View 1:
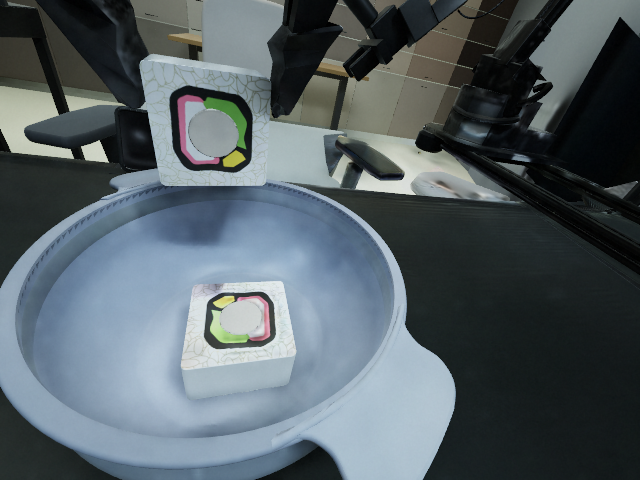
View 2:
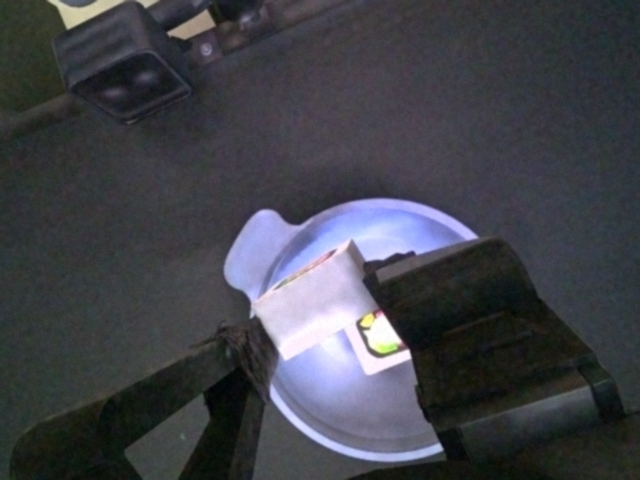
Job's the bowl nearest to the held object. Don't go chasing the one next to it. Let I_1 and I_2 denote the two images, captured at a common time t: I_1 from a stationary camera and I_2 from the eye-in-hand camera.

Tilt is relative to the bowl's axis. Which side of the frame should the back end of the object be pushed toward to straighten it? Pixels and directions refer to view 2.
Right
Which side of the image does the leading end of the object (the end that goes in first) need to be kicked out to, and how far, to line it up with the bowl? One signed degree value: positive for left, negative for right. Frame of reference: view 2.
2°
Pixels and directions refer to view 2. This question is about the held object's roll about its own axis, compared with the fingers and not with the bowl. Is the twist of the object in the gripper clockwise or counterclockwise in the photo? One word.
counterclockwise
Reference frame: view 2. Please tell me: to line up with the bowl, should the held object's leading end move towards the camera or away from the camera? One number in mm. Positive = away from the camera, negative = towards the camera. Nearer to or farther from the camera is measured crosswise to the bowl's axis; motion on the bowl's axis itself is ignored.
+24.7
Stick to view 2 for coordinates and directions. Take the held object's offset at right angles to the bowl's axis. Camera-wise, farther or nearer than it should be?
Nearer
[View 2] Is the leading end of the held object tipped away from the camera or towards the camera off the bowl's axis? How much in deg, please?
1 deg away
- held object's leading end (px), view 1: (215, 174)
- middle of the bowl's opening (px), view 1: (240, 249)
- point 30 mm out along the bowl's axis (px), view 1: (241, 169)
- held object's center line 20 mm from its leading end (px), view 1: (212, 122)
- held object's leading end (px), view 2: (327, 283)
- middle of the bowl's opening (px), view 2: (380, 335)
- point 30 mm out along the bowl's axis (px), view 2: (383, 363)
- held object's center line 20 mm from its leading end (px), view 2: (320, 294)
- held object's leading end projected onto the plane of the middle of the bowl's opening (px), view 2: (329, 276)
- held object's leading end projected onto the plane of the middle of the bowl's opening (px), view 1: (216, 201)
